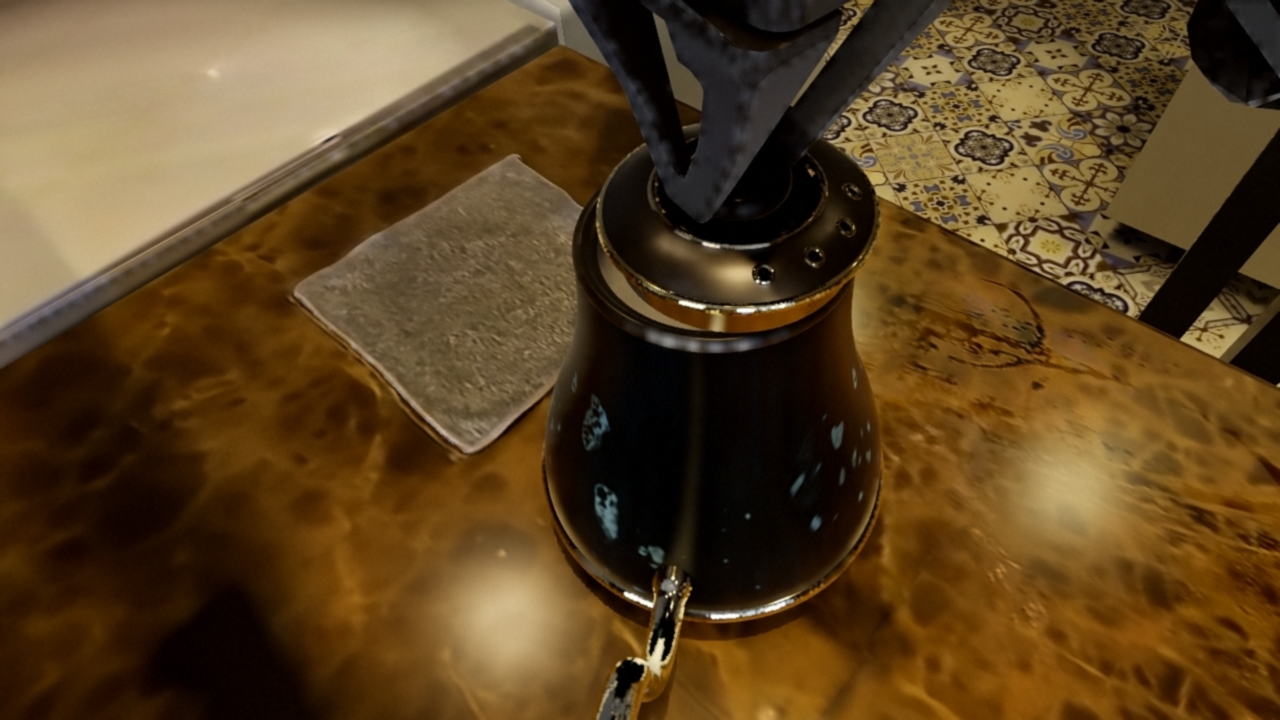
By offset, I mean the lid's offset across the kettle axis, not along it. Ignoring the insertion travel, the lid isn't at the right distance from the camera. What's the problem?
It's too close to the camera.

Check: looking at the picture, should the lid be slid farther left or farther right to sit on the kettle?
Farther left

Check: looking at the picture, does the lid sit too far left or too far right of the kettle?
Too far right

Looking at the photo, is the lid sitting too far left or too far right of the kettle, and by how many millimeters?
Too far right, 6 mm
